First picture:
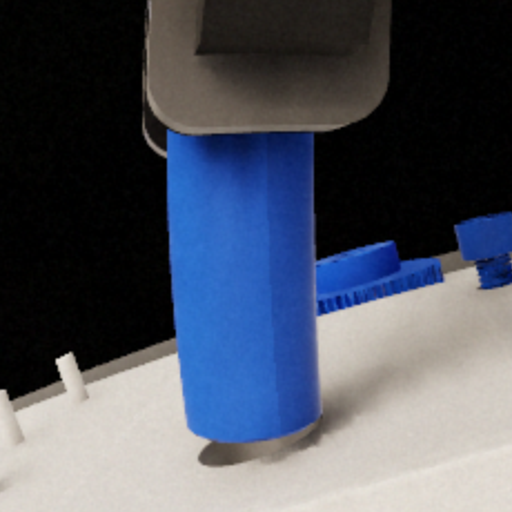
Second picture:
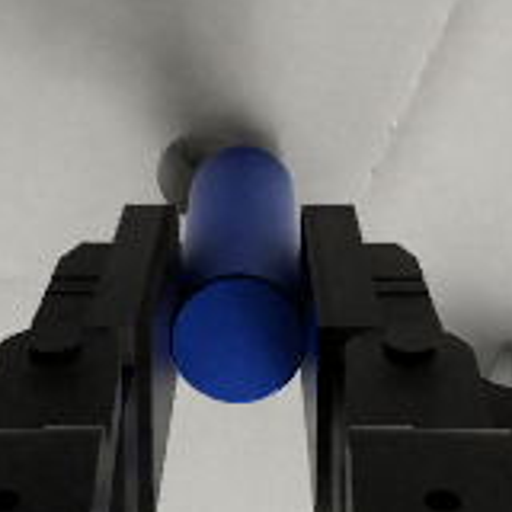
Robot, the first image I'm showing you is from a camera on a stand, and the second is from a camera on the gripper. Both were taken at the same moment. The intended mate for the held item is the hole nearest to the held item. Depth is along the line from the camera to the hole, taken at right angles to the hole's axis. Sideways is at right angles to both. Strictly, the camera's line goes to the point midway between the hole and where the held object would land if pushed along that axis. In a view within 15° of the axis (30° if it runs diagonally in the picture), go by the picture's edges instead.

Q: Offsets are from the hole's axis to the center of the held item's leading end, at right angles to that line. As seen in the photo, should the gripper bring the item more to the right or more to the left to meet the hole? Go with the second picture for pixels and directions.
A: It should bring it more to the left.

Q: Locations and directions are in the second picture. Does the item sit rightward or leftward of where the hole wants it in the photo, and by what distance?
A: Rightward, 6 mm

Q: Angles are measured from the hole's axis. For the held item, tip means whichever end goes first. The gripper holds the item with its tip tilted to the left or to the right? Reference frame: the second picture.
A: The tip is tilted to the left.

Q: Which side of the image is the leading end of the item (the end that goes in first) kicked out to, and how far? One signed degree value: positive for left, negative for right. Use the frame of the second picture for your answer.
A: 2°

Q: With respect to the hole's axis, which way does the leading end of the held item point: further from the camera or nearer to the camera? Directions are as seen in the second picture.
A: further

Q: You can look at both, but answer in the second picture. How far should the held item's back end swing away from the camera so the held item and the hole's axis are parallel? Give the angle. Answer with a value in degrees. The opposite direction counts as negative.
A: +14
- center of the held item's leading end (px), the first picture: [254, 419]
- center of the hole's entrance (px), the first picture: [259, 434]
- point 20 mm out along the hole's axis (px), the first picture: [208, 282]
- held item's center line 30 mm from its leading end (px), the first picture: [240, 154]
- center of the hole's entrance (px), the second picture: [209, 178]
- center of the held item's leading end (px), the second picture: [242, 194]
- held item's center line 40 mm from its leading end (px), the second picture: [239, 306]
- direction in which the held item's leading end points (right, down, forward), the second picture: [-0.01, -0.16, 0.99]
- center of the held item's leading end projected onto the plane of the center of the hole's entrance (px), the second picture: [244, 181]
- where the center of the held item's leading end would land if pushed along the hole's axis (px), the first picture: [264, 446]

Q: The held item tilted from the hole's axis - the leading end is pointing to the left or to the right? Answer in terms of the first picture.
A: left

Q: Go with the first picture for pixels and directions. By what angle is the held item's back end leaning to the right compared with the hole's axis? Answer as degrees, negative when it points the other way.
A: +14
